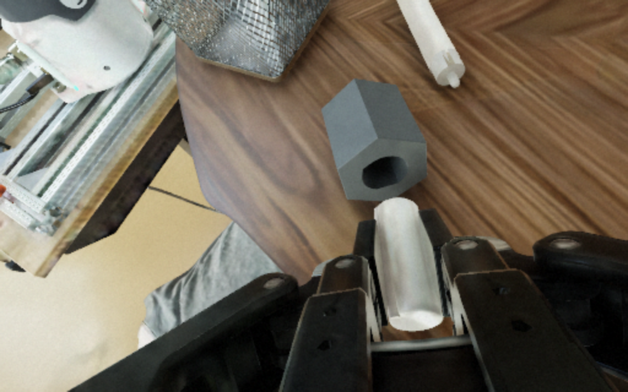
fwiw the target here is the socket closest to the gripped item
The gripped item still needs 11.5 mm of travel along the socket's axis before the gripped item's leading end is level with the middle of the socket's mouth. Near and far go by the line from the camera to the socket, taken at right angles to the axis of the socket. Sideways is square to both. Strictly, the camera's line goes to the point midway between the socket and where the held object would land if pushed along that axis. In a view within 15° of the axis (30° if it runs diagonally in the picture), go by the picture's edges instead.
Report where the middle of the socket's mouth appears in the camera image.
(384, 173)
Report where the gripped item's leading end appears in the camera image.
(394, 210)
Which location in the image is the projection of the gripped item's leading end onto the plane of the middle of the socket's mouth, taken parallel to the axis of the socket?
(386, 188)
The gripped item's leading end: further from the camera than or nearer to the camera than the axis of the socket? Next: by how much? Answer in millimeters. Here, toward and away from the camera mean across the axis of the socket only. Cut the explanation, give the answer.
10.2 mm further
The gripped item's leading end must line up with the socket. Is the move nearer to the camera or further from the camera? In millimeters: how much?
10.2 mm nearer
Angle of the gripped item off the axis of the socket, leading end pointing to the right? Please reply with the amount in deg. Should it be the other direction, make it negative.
8
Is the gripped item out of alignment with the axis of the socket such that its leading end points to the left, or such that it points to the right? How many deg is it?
8° right
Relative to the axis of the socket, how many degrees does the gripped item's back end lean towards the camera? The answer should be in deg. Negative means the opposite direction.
4
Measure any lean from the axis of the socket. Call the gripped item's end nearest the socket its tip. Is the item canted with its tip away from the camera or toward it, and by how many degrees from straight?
Tip away from the camera, 4°
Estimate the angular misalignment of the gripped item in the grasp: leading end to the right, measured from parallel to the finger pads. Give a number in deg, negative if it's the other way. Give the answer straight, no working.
0
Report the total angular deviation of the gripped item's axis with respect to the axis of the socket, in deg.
9
